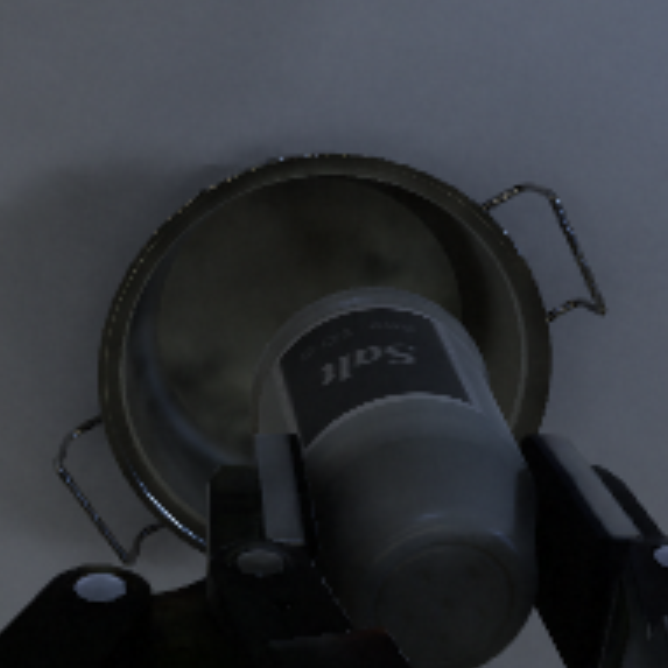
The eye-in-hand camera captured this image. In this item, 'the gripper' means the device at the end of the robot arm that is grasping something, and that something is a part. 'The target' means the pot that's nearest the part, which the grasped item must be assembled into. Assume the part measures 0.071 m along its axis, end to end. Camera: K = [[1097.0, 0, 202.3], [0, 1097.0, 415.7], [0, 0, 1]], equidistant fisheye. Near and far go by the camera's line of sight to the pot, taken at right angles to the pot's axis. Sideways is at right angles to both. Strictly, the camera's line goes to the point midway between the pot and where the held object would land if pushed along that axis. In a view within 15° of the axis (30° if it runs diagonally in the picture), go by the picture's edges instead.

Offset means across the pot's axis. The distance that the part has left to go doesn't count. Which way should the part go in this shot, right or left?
It should go left.
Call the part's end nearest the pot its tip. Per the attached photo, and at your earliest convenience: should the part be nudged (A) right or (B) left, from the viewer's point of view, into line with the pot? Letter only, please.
B
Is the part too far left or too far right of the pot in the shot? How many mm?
Right, 6.3 mm
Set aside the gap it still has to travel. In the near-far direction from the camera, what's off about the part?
It's too near the camera.
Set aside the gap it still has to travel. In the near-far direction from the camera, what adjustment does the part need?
Move it farther from the camera.
